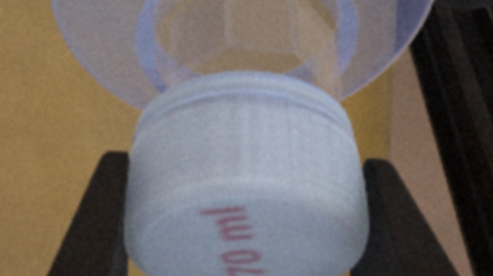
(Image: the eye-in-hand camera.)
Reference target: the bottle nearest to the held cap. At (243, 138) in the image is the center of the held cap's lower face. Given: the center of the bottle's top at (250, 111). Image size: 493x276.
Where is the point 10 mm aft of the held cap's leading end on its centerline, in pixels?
(244, 197)
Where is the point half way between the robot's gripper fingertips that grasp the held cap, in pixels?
(244, 175)
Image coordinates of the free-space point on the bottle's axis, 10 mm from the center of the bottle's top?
(252, 160)
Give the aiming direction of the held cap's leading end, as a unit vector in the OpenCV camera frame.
[0.00, -0.76, 0.65]
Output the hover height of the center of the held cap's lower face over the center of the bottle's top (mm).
3.6
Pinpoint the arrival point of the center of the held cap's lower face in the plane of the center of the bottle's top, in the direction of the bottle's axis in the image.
(242, 121)
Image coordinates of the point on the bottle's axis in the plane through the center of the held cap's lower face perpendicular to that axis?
(250, 128)
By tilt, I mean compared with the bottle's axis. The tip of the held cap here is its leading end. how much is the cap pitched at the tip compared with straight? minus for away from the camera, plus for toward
+8.3°
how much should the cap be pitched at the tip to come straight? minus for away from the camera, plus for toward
-8.3°
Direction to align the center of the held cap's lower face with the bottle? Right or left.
right
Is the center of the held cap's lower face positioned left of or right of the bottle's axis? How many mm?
1.2 mm left
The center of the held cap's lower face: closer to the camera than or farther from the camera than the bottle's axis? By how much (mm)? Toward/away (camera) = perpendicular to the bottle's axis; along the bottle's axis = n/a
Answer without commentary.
2.1 mm farther
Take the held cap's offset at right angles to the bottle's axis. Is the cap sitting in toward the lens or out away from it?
out
